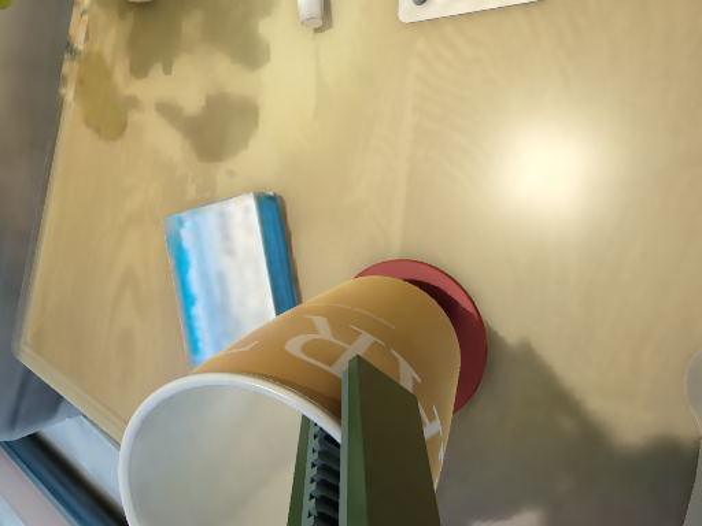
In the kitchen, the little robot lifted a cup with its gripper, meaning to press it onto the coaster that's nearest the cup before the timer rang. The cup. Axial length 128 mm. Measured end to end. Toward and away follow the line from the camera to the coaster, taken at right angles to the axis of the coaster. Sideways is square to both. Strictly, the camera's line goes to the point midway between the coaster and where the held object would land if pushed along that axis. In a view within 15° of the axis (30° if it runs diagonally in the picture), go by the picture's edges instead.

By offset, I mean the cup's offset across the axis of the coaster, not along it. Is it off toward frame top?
Yes
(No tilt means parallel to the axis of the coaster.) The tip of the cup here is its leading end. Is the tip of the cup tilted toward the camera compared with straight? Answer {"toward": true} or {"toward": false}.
{"toward": false}
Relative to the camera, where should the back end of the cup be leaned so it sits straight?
Away from the camera
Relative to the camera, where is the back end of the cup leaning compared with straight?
Toward the camera
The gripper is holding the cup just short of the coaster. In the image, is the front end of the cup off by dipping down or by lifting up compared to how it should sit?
up
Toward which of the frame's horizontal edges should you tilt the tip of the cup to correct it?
Toward the bottom edge
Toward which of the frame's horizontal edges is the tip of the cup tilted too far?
Toward the top edge
